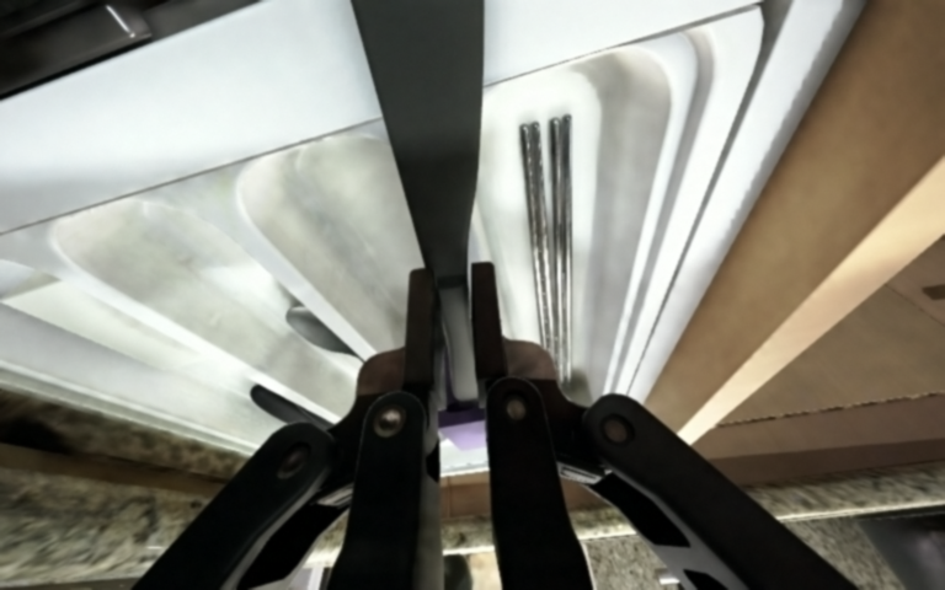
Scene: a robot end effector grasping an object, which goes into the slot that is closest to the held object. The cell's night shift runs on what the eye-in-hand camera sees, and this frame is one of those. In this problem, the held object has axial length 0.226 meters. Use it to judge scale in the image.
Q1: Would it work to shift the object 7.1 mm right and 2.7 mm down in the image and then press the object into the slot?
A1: Not yet. That move goes the wrong way. Tilt the object's rear end 11.2° left and 2.7° up in the image, pivoting on its leading end. Shift the object 7.1 mm left and 2.7 mm down in the image. Then guide it straight in.
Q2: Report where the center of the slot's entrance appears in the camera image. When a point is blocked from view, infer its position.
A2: (461, 406)
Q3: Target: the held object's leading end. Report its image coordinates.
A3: (472, 399)
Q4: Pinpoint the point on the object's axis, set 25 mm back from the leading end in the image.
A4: (469, 384)
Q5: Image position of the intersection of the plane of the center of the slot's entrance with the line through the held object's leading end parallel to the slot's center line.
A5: (472, 400)
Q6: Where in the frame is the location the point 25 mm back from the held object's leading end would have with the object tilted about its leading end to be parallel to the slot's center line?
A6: (460, 383)
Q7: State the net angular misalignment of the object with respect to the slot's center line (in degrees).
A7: 11.5
